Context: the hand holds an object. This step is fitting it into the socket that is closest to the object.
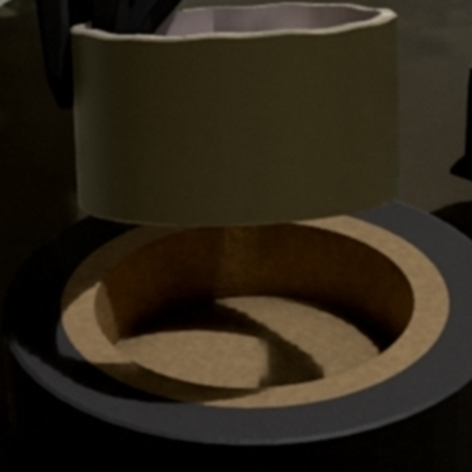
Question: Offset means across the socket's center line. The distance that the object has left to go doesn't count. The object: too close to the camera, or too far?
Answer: Too close
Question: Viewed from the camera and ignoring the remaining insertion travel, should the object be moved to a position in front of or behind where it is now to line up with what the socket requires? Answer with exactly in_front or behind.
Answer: behind
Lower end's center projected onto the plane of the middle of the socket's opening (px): x=239, y=322
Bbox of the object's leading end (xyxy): [79, 174, 399, 226]
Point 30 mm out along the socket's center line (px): x=252, y=204
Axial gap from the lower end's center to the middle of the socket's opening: 38.1 mm
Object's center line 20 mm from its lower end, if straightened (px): x=237, y=131
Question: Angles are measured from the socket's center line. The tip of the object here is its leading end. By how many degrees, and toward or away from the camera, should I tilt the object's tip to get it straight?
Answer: 20 degrees, away from the camera.
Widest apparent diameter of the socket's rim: 319 px
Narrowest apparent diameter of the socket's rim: 166 px
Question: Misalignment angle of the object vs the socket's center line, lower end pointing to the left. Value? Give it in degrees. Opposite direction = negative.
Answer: -1
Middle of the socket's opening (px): x=253, y=300
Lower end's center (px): x=238, y=199
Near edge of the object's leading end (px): x=236, y=226
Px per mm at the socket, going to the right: 3.6
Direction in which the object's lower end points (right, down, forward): [0.05, 0.97, 0.25]
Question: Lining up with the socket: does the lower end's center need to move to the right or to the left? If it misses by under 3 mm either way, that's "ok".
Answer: Right
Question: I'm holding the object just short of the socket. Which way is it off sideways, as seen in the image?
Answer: Left.
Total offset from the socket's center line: 11.9 mm
